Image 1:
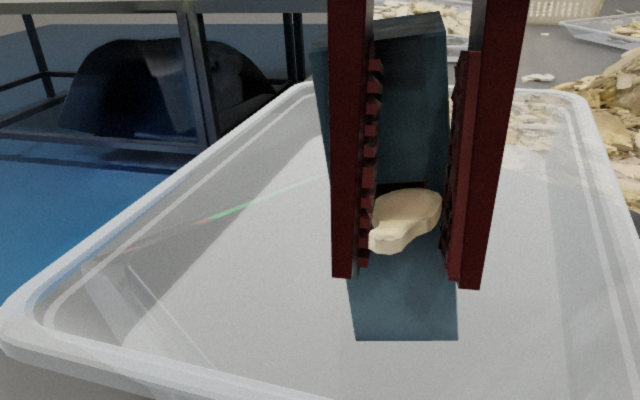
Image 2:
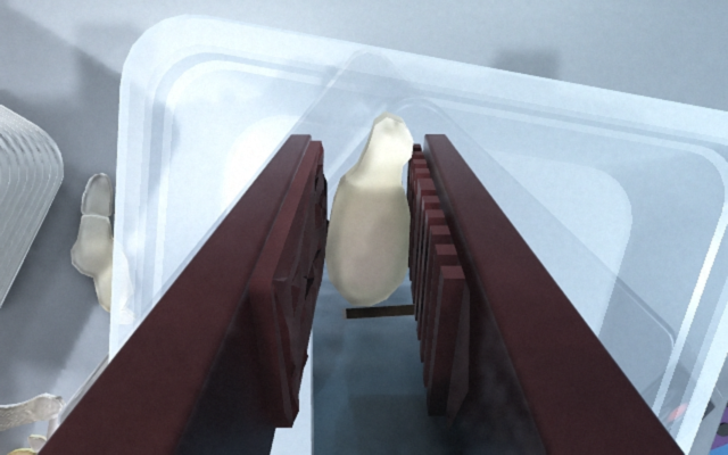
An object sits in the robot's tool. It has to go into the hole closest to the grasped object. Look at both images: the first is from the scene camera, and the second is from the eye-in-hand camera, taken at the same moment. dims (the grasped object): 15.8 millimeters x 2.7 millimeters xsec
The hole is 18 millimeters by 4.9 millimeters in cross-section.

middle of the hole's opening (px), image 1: (388, 192)
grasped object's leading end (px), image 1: (410, 193)
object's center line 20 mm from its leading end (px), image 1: (399, 220)
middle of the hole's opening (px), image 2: (391, 310)
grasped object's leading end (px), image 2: (363, 302)
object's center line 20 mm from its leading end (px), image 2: (377, 203)
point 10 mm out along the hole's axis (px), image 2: (392, 261)
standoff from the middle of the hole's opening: 2.3 mm
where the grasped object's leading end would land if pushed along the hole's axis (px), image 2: (363, 313)
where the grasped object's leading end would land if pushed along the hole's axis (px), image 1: (410, 188)

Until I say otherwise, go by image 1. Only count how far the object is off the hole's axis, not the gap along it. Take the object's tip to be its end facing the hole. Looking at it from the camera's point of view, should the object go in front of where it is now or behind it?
behind

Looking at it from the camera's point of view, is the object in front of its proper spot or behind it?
front

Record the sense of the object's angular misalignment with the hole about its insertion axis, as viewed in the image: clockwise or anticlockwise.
anticlockwise

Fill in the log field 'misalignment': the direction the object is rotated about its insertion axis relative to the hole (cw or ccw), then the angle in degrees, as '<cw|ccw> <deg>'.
ccw 2

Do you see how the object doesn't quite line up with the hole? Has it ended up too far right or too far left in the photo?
It's ended up too far right.

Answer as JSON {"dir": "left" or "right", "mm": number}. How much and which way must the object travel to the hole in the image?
{"dir": "left", "mm": 5.5}

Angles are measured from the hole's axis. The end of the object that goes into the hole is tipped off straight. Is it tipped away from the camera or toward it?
away

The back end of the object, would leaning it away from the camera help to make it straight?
Yes

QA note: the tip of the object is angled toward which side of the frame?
Right

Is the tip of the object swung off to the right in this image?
Yes.

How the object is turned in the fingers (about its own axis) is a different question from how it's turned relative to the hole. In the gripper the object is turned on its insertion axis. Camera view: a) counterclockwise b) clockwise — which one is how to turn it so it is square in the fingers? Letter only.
b
